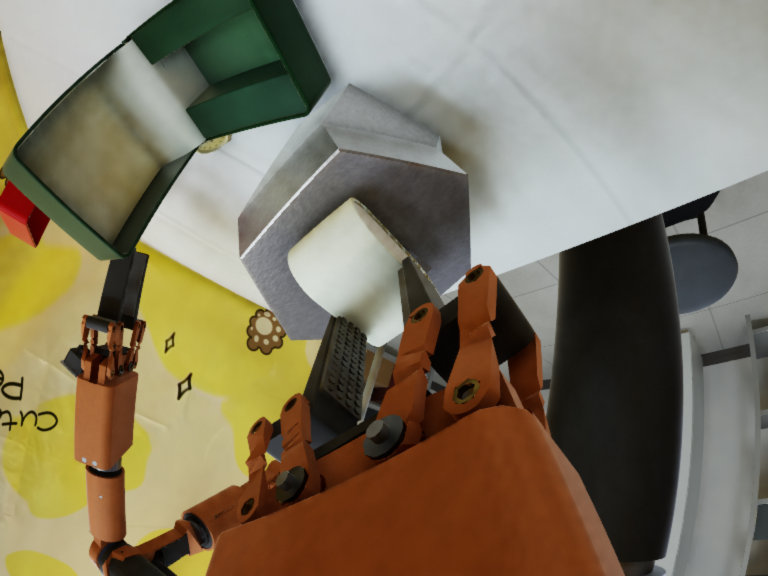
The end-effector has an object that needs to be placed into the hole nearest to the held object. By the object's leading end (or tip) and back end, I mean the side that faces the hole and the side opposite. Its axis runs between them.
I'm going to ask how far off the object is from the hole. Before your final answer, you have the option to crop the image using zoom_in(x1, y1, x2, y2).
zoom_in(220, 40, 540, 360)
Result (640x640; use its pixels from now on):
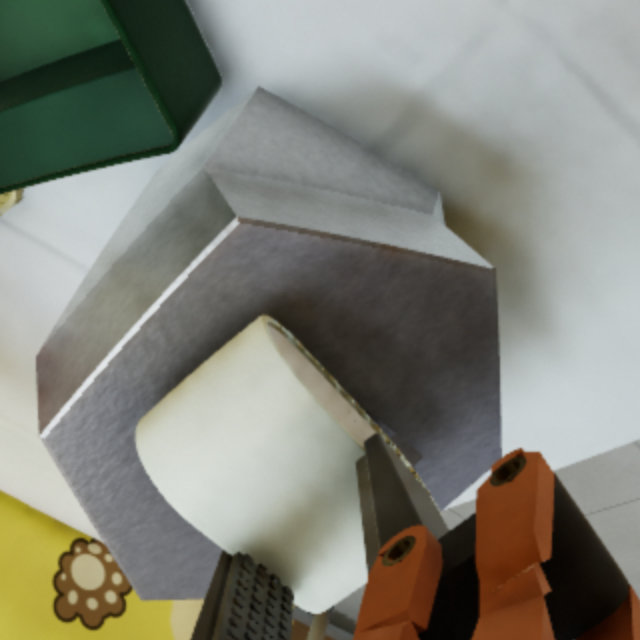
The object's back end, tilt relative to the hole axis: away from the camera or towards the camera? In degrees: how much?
towards, 10°
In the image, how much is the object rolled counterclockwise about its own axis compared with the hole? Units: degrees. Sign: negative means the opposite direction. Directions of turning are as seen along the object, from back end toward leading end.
-5
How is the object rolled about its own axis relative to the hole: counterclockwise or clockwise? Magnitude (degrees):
clockwise, 5°
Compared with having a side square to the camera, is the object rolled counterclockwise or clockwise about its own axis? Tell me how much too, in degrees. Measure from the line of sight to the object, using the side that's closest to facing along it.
counterclockwise, 26°
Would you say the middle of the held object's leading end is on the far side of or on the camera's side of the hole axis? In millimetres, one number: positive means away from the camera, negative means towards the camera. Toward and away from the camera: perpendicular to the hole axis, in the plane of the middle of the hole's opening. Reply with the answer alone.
-13.0
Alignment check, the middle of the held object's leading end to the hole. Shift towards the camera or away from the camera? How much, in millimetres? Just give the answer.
away, 13.0 mm
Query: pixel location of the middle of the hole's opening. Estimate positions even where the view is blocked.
[303, 449]
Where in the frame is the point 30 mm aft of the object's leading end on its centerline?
[304, 496]
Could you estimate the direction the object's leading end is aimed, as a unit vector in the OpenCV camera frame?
[-0.20, -0.58, 0.79]
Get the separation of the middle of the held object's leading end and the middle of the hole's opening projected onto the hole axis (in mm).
5.3 mm
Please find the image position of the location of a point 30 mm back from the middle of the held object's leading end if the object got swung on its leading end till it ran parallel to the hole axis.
[320, 505]
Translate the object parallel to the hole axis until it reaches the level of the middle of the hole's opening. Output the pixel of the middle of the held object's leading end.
[280, 423]
